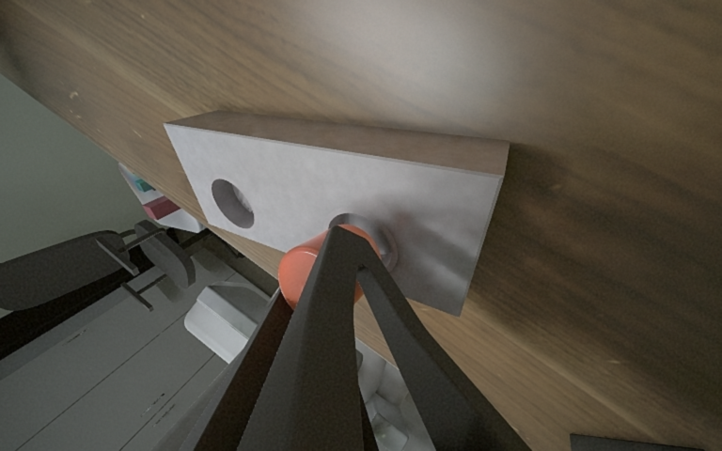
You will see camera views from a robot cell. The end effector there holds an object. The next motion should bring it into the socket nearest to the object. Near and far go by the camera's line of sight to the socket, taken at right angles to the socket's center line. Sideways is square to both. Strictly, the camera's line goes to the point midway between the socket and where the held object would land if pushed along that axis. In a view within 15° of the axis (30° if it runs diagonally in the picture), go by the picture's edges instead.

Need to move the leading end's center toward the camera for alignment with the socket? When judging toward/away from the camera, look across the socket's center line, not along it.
no
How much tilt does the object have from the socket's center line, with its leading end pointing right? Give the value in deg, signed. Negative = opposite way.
8
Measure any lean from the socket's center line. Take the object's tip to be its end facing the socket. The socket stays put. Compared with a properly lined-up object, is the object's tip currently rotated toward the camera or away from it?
The tip is rotated 15° away from the camera.
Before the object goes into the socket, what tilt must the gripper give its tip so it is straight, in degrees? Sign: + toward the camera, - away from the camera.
+15°
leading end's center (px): (349, 257)
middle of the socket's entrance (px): (358, 244)
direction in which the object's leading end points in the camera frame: [0.44, -0.26, 0.86]
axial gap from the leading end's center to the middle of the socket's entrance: 10 mm
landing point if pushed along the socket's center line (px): (361, 243)
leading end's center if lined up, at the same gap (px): (346, 258)
